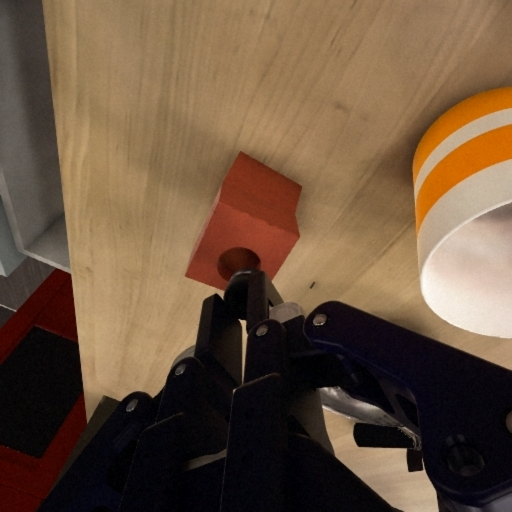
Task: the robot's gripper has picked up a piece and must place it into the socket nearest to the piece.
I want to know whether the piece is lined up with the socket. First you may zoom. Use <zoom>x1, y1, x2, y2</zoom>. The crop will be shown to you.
<zoom>180, 240, 290, 350</zoom>
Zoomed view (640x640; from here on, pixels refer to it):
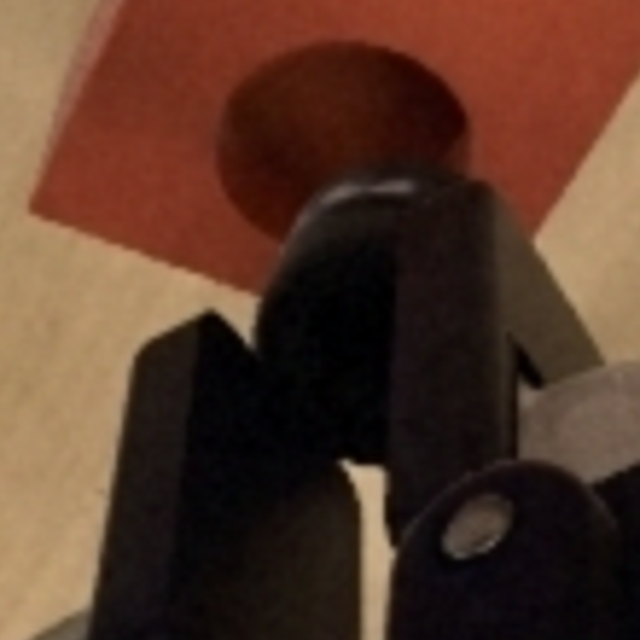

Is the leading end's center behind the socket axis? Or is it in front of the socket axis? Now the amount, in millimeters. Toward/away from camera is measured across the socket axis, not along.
Behind, 2 mm

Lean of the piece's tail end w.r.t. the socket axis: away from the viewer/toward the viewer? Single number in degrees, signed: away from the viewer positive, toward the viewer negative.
-14

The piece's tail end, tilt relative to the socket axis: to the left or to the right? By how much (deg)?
Left, 6°

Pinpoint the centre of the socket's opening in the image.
[344, 153]

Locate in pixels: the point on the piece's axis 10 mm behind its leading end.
[389, 322]

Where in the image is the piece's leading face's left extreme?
[283, 260]

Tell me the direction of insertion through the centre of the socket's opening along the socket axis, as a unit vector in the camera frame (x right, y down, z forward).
[0.00, -0.55, 0.83]

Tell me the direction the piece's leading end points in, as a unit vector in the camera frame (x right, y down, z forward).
[0.09, -0.32, 0.94]

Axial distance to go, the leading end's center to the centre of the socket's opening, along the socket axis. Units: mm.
14 mm

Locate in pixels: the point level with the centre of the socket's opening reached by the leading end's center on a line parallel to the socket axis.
[406, 175]
